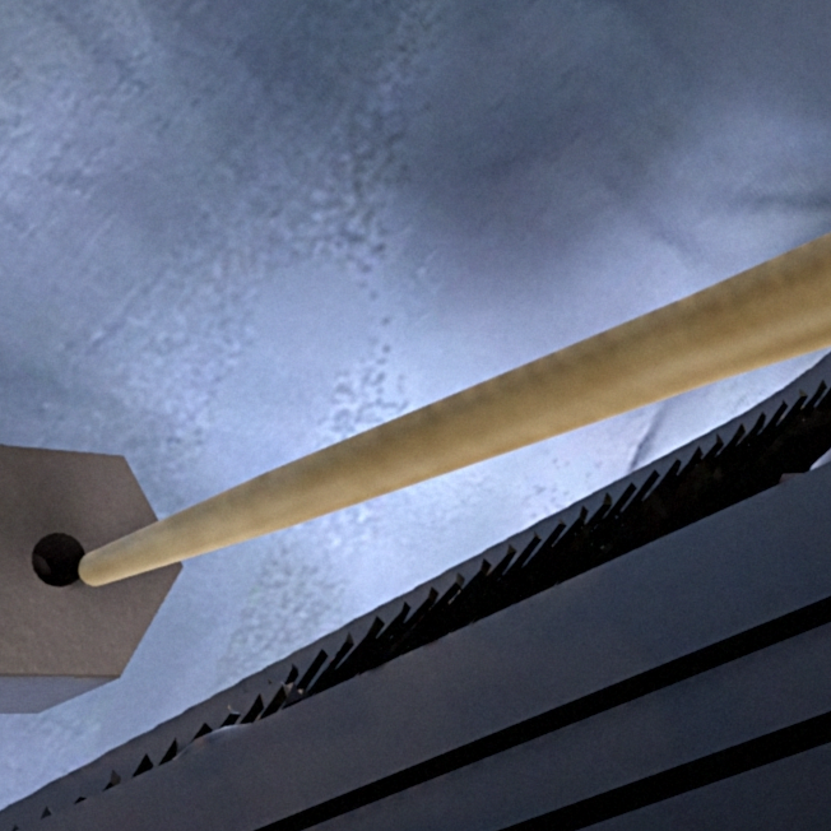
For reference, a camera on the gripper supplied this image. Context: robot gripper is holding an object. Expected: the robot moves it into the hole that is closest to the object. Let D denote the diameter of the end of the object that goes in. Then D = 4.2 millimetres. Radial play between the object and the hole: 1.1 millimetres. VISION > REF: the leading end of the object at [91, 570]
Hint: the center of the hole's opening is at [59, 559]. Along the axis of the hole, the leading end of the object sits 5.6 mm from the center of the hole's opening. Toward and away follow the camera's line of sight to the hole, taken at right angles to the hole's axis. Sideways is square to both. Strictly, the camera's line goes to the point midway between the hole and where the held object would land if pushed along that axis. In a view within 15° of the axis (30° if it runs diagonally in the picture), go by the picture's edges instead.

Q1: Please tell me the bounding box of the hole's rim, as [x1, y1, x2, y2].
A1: [31, 532, 86, 587]

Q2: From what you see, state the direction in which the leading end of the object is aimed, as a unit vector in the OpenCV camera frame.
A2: [-0.63, 0.26, 0.73]

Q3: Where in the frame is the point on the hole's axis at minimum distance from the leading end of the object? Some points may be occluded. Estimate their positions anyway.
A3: [78, 549]

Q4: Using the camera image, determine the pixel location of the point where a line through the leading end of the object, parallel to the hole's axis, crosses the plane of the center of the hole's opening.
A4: [71, 580]

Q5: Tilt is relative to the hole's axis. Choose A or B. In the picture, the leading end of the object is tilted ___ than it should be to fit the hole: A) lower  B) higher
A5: B

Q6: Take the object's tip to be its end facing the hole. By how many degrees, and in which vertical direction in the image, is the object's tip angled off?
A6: 3° up

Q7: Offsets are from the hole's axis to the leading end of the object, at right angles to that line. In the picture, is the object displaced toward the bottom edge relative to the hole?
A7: Yes

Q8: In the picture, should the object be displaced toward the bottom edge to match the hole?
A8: No

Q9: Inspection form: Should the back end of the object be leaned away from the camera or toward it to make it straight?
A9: The back end should be leaned 5° away from the camera.
